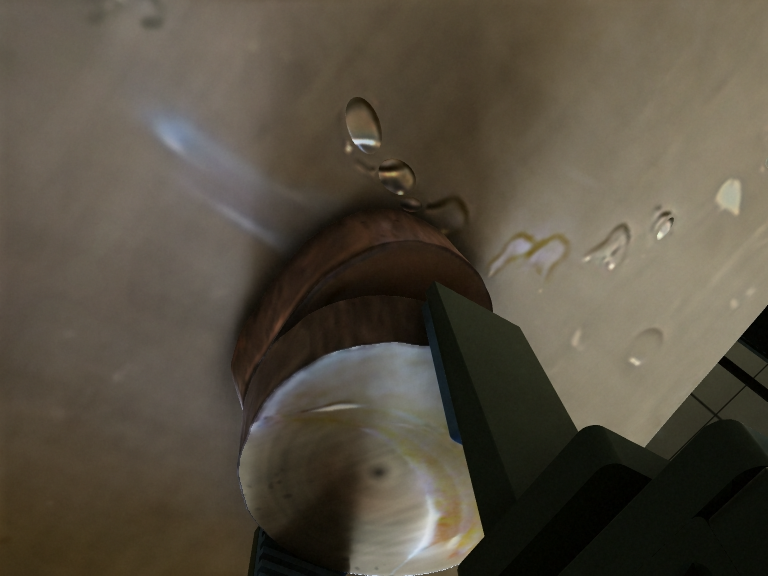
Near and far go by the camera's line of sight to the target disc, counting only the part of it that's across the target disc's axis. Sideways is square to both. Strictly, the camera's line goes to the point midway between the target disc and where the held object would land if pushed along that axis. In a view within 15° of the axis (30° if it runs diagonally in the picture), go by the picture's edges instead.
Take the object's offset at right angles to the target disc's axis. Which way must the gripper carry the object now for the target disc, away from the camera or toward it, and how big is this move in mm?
Toward the camera, 10.4 mm.
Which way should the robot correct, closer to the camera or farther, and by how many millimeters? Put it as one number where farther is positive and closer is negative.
-10.4 mm
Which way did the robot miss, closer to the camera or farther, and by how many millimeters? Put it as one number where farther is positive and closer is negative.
+10.4 mm
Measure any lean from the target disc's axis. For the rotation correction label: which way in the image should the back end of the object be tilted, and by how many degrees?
Right, 15°
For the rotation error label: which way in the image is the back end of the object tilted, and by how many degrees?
Left, 15°
